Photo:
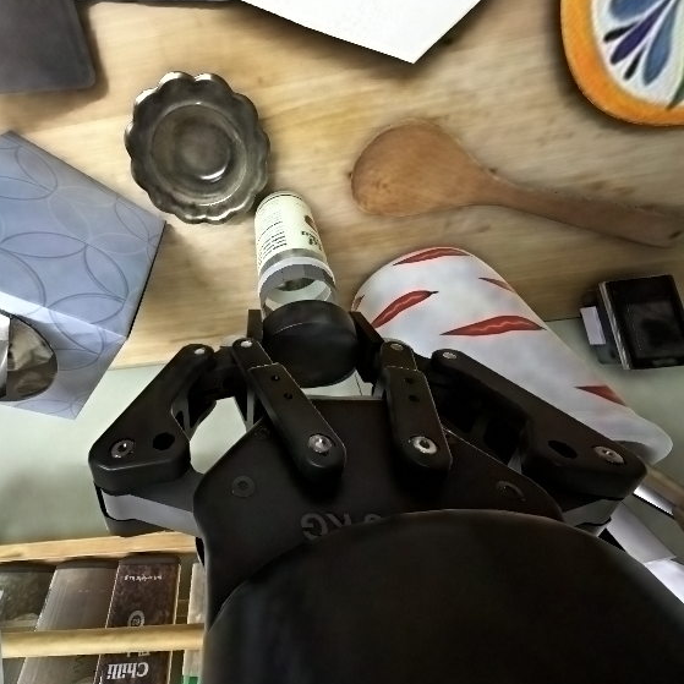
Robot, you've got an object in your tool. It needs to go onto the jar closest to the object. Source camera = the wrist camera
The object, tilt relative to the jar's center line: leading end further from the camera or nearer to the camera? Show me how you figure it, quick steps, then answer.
If it were straight, the object would be seen about 51° from end-on
It's seen about 47° from end-on
Its rear end leans 51 - 47 = 4° nearer to the camera, so its leading end points further from the camera
Answer: further
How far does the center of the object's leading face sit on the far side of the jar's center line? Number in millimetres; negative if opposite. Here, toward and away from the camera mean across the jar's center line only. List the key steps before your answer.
Leading end at [304, 336], jar at [299, 306]
Gap along the axis ≈ 23.5 mm
Pushed straight on, it lands at [298, 305]
Its miss has a component of 0.2 px nearer to the camera
Scale that way ≈ 1.2 px/mm
Offset = 0.2 / 1.2 = 0.2 mm
Answer: -0.2
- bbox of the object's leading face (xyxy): [257, 299, 353, 367]
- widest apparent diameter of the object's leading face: 98 px
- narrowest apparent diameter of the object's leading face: 67 px
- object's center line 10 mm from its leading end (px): [307, 351]
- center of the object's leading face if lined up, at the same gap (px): [305, 336]
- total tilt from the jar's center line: 4°
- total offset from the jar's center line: 0.3 mm
